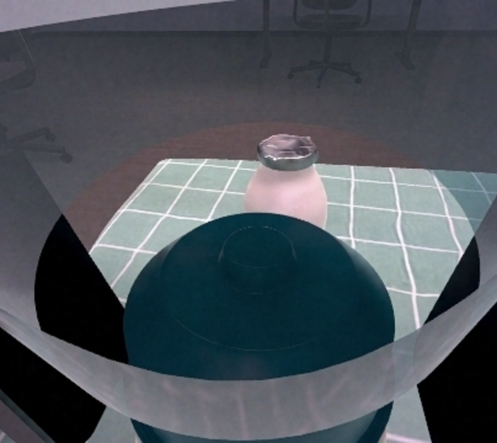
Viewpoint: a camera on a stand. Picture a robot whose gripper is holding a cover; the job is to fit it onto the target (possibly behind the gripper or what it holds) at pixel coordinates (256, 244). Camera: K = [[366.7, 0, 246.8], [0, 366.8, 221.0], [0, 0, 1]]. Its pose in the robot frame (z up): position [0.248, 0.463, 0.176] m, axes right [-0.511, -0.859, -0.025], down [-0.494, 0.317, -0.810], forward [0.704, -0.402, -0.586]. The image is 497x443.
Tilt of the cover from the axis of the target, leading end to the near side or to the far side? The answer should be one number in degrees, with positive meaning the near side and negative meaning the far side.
-5

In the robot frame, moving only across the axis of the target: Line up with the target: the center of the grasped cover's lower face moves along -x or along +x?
+x

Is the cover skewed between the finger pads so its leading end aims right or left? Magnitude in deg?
Left, 2°

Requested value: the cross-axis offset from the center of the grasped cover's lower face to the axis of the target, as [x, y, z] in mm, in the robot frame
[5.0, -4.0, 0.0]

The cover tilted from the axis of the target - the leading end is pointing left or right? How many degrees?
Right, 3°

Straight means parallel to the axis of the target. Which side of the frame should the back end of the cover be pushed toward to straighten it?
Right

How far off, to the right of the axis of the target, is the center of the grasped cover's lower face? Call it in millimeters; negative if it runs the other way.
-1

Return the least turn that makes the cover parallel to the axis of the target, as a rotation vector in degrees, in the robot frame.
[5, 3, 0]

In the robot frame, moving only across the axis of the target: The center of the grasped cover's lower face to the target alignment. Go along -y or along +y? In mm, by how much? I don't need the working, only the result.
-y, 4 mm

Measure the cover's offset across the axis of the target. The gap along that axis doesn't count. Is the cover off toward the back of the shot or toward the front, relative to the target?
Toward the front

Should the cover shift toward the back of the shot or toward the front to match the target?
Toward the back

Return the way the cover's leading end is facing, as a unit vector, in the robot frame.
[0.05, -0.10, -0.99]
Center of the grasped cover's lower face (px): (249, 215)
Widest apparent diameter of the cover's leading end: 448 px
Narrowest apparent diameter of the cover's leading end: 320 px
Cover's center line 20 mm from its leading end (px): (231, 29)
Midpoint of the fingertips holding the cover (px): (258, 407)
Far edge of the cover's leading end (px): (248, 122)
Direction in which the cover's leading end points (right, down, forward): [0.08, 0.75, 0.66]

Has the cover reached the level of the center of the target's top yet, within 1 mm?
No
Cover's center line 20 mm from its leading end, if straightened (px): (244, 23)
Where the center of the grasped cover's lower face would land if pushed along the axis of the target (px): (251, 275)
